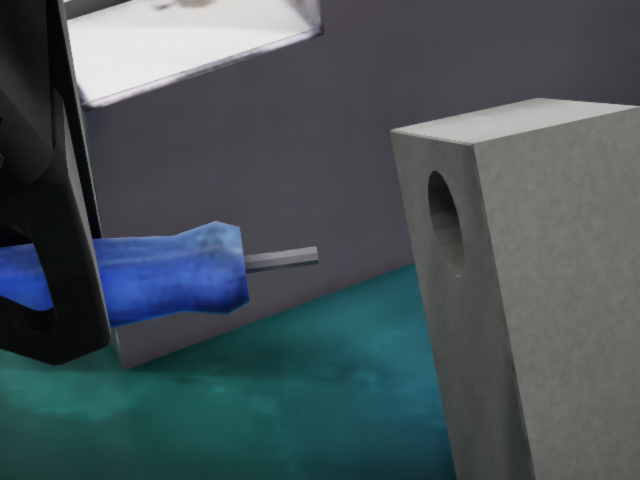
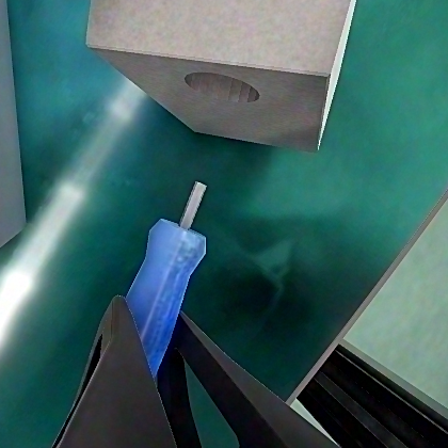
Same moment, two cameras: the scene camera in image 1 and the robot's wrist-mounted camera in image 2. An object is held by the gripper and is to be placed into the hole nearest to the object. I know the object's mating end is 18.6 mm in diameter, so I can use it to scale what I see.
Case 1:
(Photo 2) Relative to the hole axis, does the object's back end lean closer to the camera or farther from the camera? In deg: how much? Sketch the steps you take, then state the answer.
If it were straight, the object would be seen about 88° from end-on
It's seen about 87° from end-on
Its back end leans 88 - 87 = 1° closer to the camera, so its leading end points farther from the camera
Answer: closer, 1°

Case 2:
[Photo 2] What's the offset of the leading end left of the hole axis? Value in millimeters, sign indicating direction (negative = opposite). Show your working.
Leading end at [201, 183], hole at [222, 88]
Gap along the axis ≈ 29.6 mm
Pushed straight in, it lands at [221, 89]
Its miss has a component of 0.5 px left
Scale that way ≈ 3.19 px/mm
Offset = 0.5 / 3.19 = 0.2 mm
Answer: +0.2

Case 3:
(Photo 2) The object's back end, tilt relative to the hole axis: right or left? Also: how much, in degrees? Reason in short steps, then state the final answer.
Leading end at [201, 183]
50 mm back along its center line: [148, 315]
If it were straight, that would be at [171, 321]
The difference has a component of 24.0 px left
At about 2.77 px/mm, that's 24.0 / 2.77 = 8.7 mm
Its back end leans asin(8.7 / 50) = 10° that way, so its leading end points right
Answer: left, 10°
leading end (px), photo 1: [317, 255]
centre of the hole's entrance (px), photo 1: [445, 223]
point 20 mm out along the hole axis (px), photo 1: [359, 243]
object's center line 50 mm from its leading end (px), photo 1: [89, 285]
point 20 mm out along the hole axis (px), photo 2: [208, 154]
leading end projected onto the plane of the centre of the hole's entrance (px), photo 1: [445, 225]

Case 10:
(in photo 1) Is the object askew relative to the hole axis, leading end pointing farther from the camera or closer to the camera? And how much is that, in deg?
closer, 9°

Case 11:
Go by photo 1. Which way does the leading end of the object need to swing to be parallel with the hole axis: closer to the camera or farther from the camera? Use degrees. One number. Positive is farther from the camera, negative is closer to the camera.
+9
